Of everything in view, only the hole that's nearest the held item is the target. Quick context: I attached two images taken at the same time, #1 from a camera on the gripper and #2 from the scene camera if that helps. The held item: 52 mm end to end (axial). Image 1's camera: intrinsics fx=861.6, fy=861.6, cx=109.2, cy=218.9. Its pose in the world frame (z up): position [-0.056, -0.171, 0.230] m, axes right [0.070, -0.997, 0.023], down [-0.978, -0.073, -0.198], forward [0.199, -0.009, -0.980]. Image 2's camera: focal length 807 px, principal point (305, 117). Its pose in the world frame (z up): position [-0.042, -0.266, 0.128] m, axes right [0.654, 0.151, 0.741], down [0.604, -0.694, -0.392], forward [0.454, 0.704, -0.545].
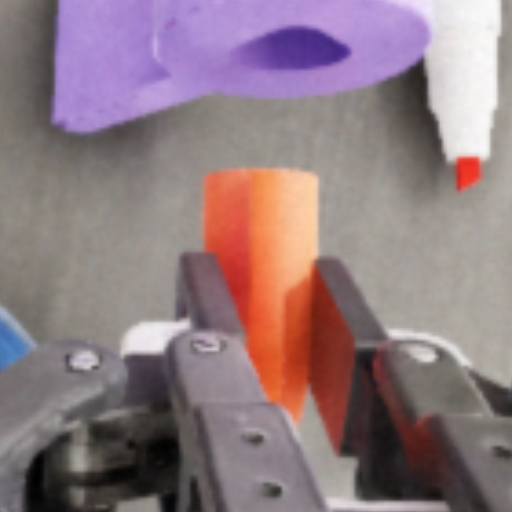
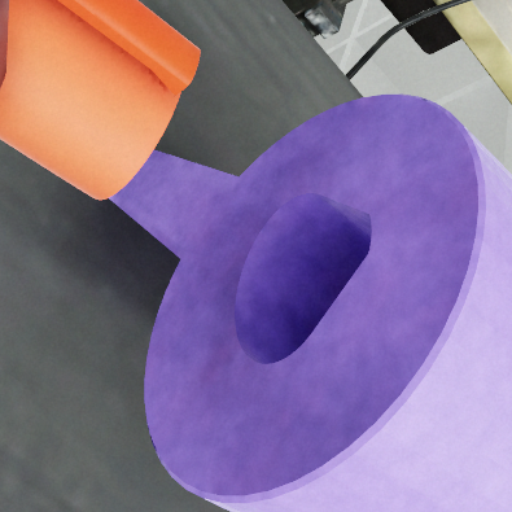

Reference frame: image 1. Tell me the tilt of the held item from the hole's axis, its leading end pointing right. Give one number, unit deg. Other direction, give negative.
1

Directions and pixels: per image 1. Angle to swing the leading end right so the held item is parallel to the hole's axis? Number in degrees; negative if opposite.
-1

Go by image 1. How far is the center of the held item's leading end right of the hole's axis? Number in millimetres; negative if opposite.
-6

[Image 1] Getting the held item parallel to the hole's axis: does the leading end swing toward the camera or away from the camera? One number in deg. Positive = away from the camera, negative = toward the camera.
3

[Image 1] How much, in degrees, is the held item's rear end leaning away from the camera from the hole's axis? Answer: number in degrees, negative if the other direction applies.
3
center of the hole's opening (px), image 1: (289, 52)
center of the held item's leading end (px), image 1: (260, 176)
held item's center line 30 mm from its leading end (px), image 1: (259, 326)
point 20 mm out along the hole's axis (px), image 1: (289, 145)
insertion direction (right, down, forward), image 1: [0.03, -0.98, 0.20]
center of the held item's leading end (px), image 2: (143, 119)
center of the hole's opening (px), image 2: (292, 269)
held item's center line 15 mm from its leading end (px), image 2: (34, 42)
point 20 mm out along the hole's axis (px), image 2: (176, 184)
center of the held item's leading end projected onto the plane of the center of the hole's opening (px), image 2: (294, 234)
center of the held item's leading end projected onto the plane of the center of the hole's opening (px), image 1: (260, 52)

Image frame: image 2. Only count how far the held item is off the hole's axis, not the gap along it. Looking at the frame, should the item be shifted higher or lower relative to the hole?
Lower

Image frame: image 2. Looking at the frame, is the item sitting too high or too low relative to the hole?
Too high
